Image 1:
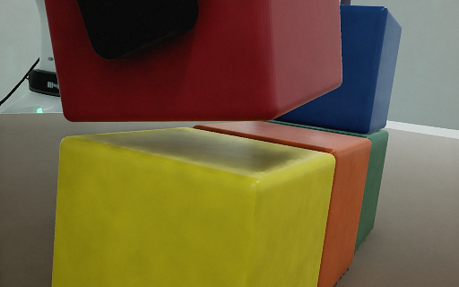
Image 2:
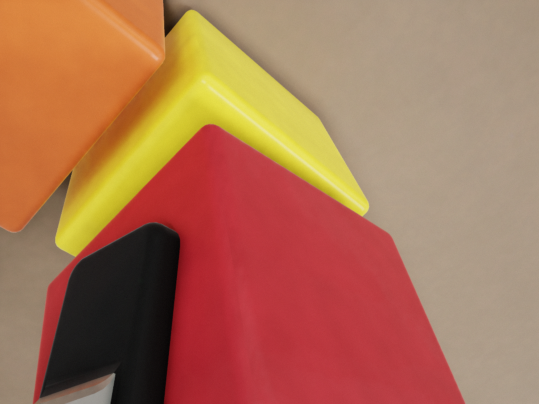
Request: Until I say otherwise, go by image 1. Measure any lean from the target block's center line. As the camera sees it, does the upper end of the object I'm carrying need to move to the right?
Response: Yes

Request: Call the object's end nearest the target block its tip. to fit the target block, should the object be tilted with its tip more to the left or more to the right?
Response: left

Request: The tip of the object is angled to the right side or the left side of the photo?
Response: It is angled to the right side.

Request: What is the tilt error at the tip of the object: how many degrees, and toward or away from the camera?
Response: 4° away from the camera

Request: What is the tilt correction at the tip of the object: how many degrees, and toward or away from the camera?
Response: 4° toward the camera
